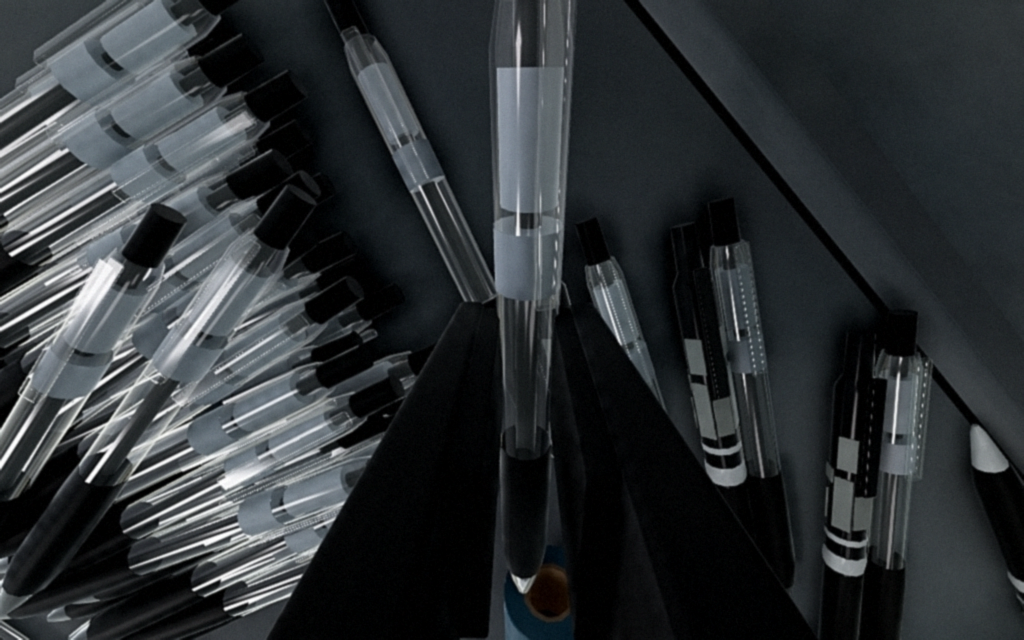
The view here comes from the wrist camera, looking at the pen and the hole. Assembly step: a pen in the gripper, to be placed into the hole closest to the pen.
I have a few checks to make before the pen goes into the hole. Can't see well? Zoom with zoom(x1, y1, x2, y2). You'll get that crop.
zoom(460, 490, 610, 640)
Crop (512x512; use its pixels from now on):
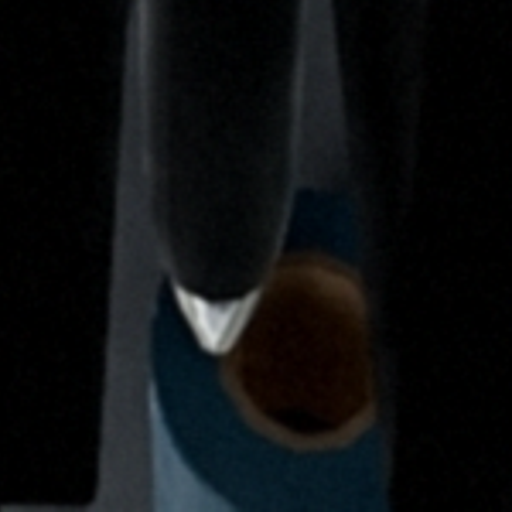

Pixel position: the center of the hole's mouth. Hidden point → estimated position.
(306, 345)

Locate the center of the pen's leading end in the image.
(217, 339)

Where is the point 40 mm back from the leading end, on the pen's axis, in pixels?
(221, 16)

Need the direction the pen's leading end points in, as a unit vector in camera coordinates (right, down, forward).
[0.01, 0.86, 0.51]

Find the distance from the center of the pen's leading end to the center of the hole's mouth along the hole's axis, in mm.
1.6 mm

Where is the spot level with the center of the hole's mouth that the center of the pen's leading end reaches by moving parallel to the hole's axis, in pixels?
(217, 348)

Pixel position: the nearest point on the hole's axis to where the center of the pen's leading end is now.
(307, 336)

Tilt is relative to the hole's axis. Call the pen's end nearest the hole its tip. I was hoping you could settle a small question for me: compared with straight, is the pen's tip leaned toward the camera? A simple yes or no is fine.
Yes

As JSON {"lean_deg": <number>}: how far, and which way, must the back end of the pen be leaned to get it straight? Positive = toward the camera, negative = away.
{"lean_deg": 4}

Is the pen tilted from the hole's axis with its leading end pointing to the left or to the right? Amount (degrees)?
Right, 1°

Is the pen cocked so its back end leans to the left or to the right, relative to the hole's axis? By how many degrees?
Left, 1°

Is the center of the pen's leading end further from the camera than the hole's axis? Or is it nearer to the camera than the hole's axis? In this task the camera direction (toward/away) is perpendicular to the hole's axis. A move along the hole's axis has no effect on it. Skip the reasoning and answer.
Nearer

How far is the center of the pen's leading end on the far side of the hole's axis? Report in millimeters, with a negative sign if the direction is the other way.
-1.0
